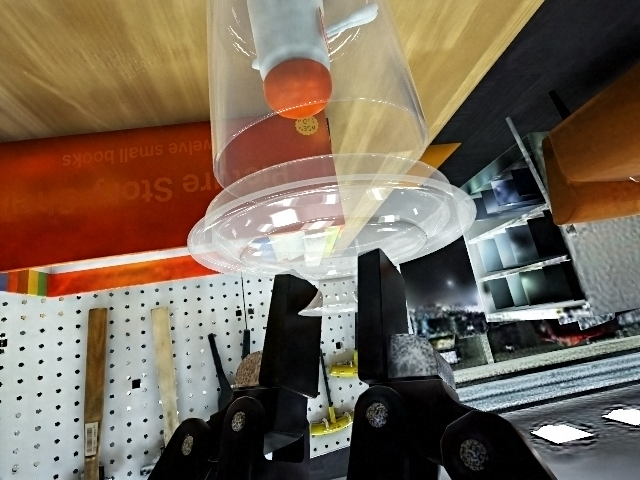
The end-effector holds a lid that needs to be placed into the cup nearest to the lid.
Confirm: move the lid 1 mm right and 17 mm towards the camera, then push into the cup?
No. That move goes the wrong way. Swing the lid's back end 2° right and 4° away from the camera, pivoting on its leading end. Move the lid 1 mm right and 17 mm away from the camera. Then push it straight in.
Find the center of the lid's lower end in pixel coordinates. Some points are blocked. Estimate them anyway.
(328, 218)
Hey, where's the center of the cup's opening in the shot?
(322, 167)
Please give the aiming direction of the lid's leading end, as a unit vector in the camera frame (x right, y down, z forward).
[-0.11, -0.94, 0.32]
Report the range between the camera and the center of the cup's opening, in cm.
14.7 cm
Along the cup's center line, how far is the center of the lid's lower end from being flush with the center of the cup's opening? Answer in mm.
28 mm
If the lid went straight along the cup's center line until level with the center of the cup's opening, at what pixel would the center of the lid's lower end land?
(316, 147)
